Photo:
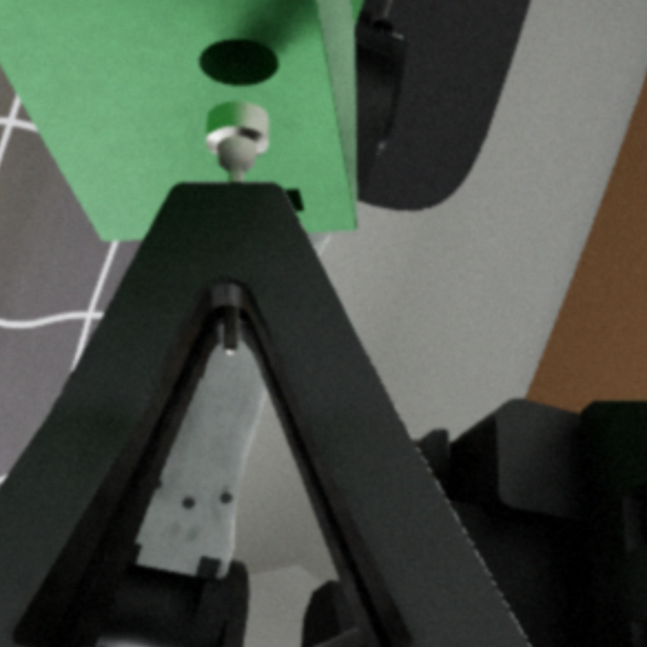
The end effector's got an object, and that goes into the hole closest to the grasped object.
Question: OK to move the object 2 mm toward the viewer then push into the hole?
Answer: Yes. It's already straight, so go ahead.
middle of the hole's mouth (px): (238, 63)
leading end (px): (238, 118)
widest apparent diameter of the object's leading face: 62 px
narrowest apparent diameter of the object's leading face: 34 px
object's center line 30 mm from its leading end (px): (231, 322)
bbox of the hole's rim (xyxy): [198, 39, 278, 85]
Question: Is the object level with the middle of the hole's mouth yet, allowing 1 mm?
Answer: no
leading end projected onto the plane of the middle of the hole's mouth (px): (240, 69)
